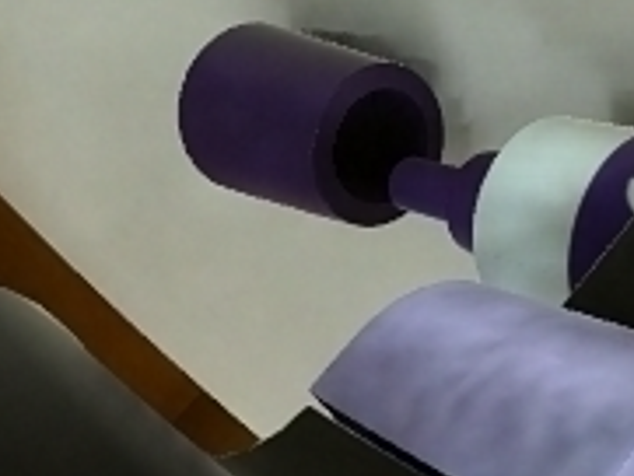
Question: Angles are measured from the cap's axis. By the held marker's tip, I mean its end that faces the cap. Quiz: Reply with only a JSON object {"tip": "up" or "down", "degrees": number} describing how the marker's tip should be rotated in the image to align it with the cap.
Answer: {"tip": "up", "degrees": 2}

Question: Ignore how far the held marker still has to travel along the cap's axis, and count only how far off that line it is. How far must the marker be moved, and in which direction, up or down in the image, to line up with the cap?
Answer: 2.6 mm up

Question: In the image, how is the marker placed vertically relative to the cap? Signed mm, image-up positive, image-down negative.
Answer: -2.6 mm

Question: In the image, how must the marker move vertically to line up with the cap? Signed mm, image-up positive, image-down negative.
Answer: +2.6 mm
